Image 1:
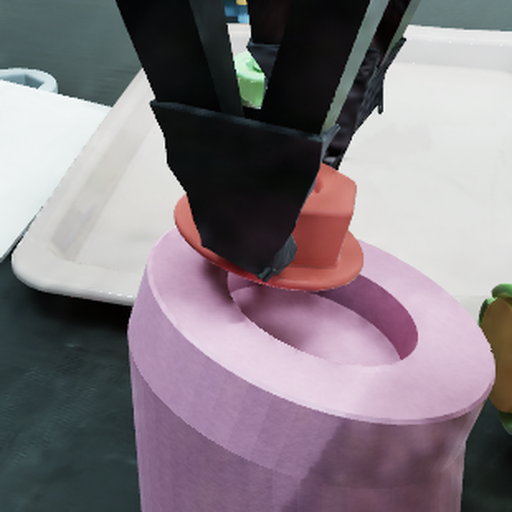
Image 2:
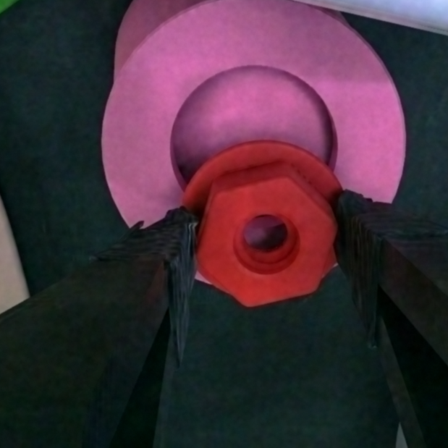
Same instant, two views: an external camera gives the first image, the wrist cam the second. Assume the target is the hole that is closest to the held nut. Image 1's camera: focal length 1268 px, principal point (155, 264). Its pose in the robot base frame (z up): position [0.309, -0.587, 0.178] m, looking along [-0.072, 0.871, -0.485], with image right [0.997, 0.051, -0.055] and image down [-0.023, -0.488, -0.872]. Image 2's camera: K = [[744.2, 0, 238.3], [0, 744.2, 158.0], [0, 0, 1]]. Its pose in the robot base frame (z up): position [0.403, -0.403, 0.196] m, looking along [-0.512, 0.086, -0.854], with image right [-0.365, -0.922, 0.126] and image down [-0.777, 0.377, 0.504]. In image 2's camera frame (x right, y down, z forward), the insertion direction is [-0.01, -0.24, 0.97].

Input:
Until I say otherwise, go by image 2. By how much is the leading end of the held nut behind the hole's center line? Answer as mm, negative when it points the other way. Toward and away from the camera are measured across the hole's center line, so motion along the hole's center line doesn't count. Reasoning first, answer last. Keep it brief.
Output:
Image 2: leading end at (263, 220), hole at (253, 149)
Image 1: leading end at (267, 239), hole at (323, 305)
Let g be the gap along the axis, d the offset away from image 2's camera, and s the offset to the right in image 2
s ≈ 0.3 mm
In image 2 it looks 14.7 mm out along the axis: 0.23 g + 0.97 d = 14.7
In image 1 it looks 7.2 mm out along the axis: 0.88 g + 0.01 d - 0.47 s = 7.2
Solving: g = 8.2 mm, d = 13.2 mm
Answer: 13.2

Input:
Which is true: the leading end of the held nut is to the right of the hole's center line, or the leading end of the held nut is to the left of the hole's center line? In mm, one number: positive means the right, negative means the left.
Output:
0.3

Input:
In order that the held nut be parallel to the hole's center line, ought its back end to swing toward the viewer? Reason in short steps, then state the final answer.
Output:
If it were straight, the held nut would be seen about 19° from end-on
It's seen about 20° from end-on
Its back end leans 20 - 19 = 1° away from the viewer, so its leading end points toward the viewer
Answer: yes
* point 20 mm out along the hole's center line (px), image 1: (360, 209)
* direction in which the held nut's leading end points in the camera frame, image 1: [-0.23, 0.85, 0.48]
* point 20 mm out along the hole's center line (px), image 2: (256, 173)
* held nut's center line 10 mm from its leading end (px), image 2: (265, 238)
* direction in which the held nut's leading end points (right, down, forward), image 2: [-0.01, -0.26, 0.97]
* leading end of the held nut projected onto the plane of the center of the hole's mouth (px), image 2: (262, 208)
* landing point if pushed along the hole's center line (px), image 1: (253, 278)
